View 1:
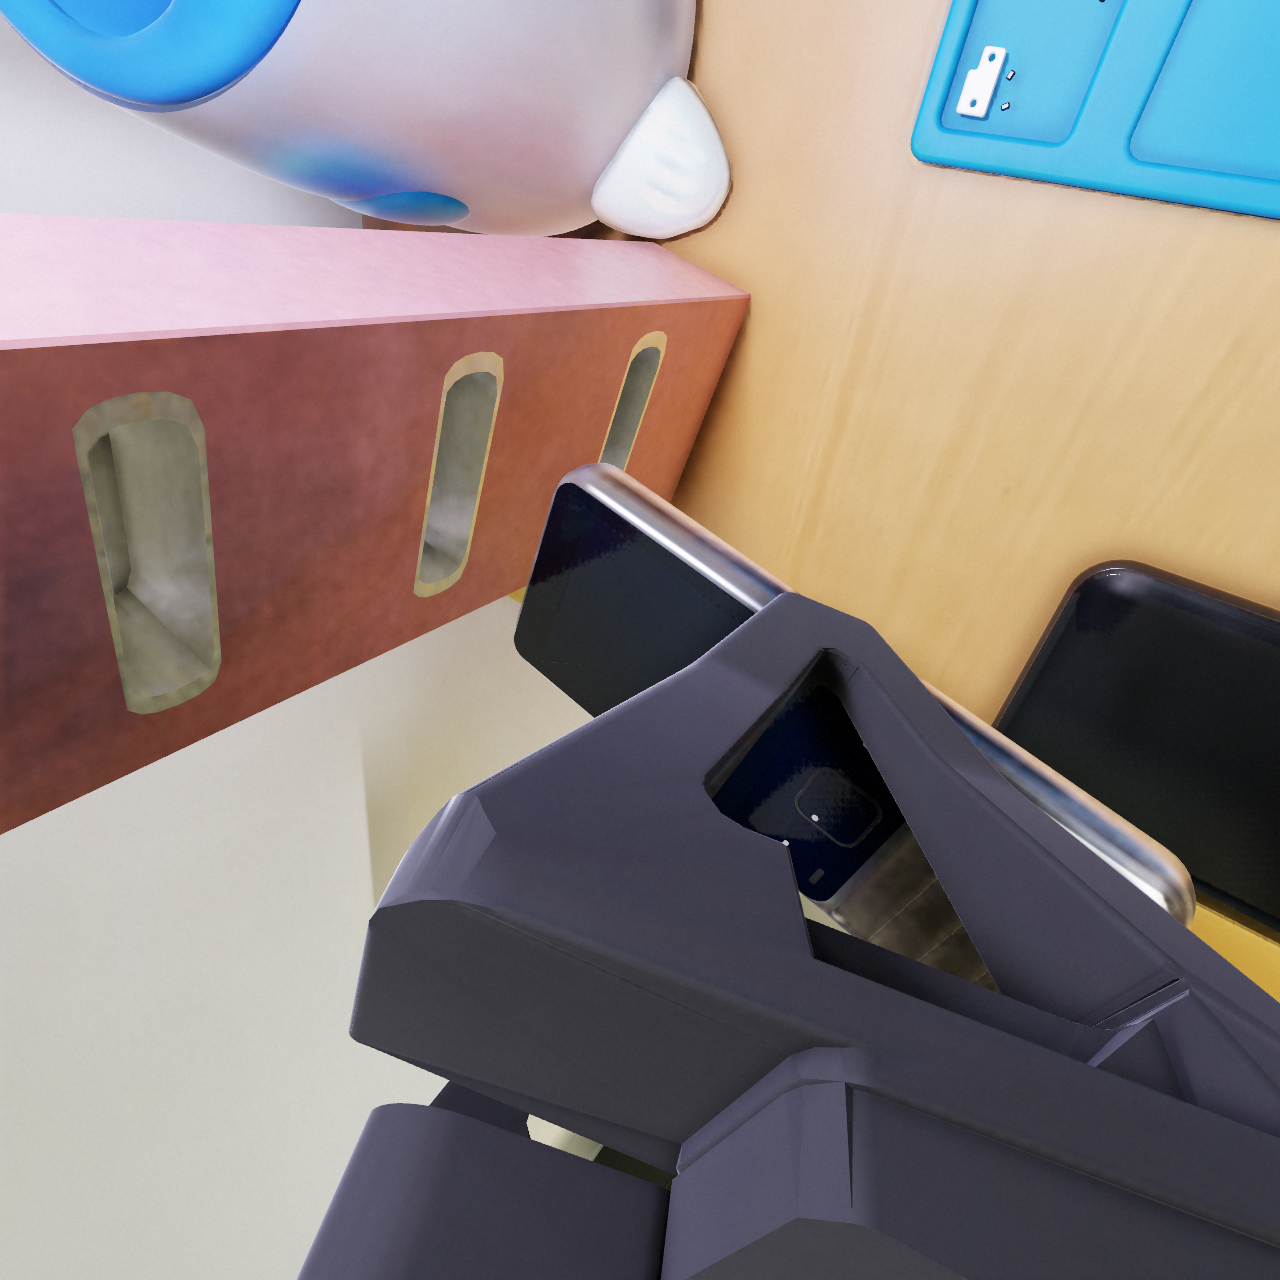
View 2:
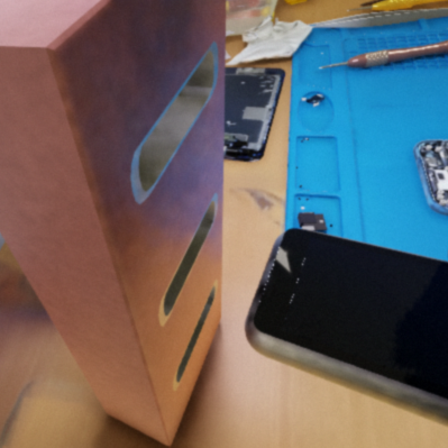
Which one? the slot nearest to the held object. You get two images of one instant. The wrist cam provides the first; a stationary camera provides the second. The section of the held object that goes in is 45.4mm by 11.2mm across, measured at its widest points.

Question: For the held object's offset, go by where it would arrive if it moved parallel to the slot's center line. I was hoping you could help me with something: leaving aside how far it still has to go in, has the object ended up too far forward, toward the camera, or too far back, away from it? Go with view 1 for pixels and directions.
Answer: back
